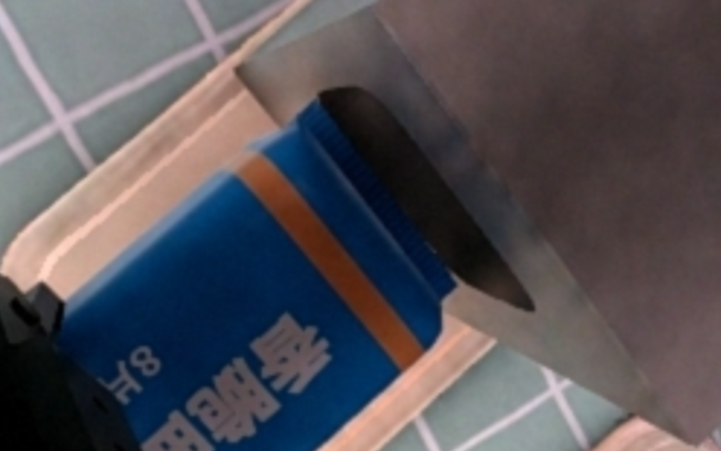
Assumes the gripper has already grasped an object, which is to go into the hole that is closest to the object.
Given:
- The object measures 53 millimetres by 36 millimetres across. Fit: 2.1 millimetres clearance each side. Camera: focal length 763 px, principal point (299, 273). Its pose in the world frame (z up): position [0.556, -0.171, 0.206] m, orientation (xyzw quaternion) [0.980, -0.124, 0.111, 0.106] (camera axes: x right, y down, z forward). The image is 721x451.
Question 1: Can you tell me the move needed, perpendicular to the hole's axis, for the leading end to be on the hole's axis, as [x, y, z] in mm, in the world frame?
[1.4, -2.7, 6.2]

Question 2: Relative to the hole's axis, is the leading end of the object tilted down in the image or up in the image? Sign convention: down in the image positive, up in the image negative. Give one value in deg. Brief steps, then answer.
Leading end at (390, 196)
50 mm back along its center line: (208, 355)
If it were straight, that would be at (211, 358)
The difference has a component of 4.0 px up in the image
At about 4.89 px/mm, that's 4.0 / 4.89 = 0.8 mm
Its back end leans asin(0.8 / 50) = 1° that way, so its leading end points down in the image
=> 1

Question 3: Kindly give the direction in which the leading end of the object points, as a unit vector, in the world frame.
[0.90, 0.44, 0.00]

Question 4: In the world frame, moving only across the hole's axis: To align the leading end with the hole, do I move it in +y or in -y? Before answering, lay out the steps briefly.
Move down in the image ≈ 4.9 mm, along [0.43, -0.84, 0.32]
Move away from the camera ≈ -4.9 mm, along [0.14, -0.28, -0.95]
y: 4.9 × -0.84 + -4.9 × -0.28 = -2.7 mm
=> -y
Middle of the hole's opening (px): (421, 199)
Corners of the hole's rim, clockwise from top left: (308, 92), (369, 81), (551, 322), (457, 281)
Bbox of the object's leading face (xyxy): [321, 106, 454, 279]
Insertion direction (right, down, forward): [0.74, -0.67, 0.06]
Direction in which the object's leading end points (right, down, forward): [0.75, -0.66, 0.07]
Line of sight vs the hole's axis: 76°
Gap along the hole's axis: 3.2 mm
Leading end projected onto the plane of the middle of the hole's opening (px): (401, 186)
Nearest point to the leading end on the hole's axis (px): (410, 210)
